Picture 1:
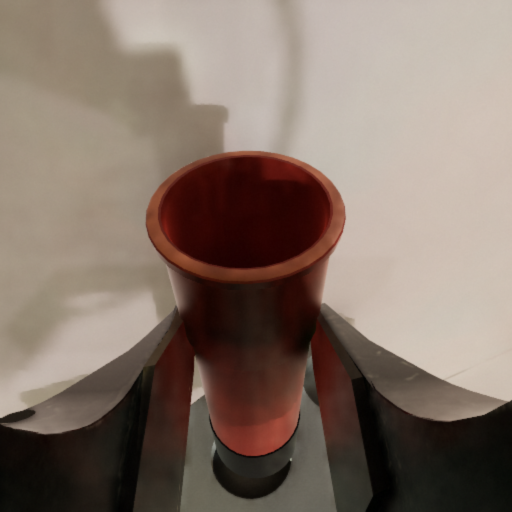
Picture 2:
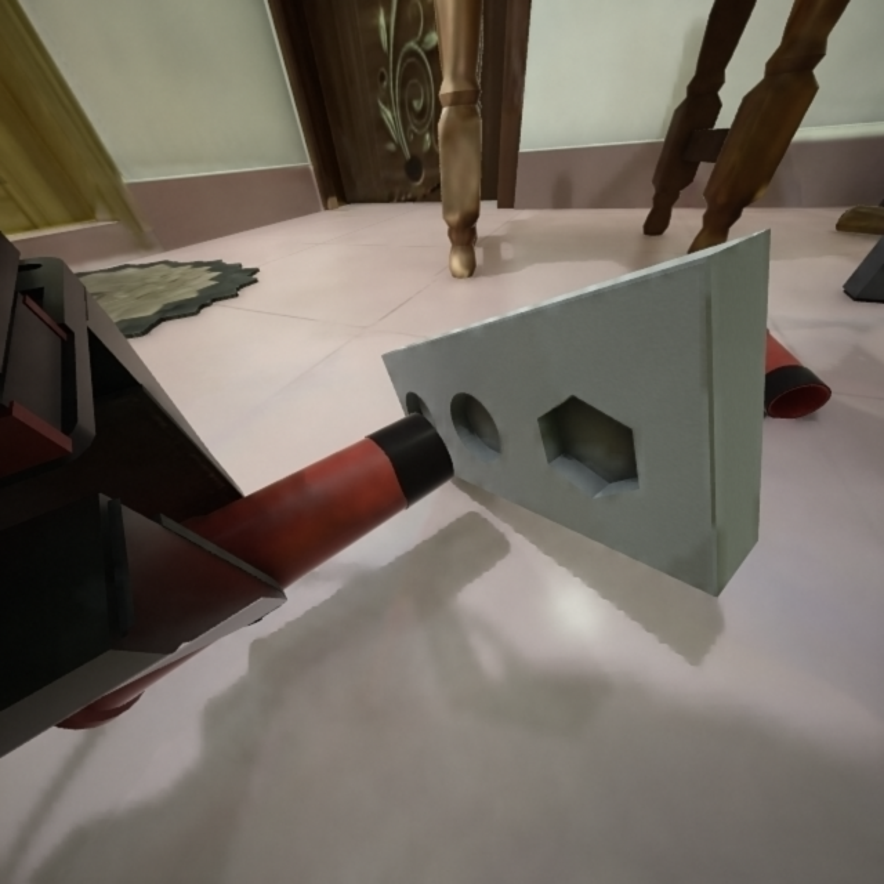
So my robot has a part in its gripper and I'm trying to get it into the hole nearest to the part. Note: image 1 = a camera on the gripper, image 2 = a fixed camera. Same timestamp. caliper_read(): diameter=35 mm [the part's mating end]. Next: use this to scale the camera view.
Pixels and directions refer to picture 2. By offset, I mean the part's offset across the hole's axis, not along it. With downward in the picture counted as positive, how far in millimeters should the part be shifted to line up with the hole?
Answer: +2.2 mm
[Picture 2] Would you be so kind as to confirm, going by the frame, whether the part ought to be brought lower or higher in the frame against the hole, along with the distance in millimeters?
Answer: Lower, 2.2 mm
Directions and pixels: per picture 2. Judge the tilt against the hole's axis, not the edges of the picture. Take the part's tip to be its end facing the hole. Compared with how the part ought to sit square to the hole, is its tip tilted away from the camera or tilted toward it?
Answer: Toward it
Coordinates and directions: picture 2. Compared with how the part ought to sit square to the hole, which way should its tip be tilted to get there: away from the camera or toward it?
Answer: Away from the camera
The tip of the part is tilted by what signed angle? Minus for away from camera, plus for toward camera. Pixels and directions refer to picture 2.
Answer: +2°
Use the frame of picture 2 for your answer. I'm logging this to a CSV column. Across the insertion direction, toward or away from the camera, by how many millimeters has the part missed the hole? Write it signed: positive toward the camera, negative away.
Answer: -1.2
